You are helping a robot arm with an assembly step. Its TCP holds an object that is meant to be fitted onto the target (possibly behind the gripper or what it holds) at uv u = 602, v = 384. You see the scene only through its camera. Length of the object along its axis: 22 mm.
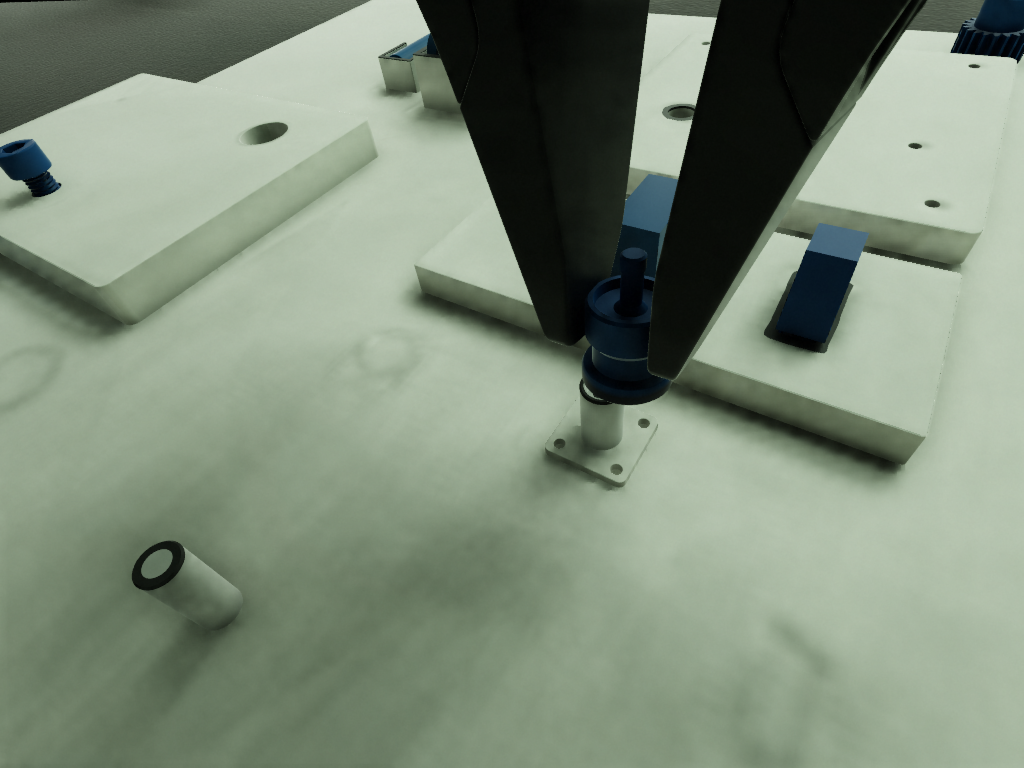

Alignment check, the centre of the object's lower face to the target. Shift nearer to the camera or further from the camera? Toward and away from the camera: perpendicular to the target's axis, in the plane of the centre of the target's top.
Further
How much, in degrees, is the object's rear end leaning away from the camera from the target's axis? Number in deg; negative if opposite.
+6
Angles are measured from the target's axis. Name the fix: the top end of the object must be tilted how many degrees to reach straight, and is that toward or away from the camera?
6 degrees toward the camera
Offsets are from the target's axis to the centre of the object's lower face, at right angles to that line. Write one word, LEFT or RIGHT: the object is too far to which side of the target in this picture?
RIGHT
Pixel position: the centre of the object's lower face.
(626, 375)
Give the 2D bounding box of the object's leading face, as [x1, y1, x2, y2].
[582, 347, 672, 407]
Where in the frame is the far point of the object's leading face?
(627, 347)
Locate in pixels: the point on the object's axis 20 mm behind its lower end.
(632, 267)
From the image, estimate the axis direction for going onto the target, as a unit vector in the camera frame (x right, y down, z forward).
[0.11, 0.65, 0.75]
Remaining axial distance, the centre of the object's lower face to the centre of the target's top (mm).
9 mm
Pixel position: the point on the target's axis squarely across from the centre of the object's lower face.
(603, 351)
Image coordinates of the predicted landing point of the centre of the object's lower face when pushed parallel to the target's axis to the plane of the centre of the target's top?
(624, 408)
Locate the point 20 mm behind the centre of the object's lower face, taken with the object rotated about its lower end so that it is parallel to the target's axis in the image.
(633, 276)
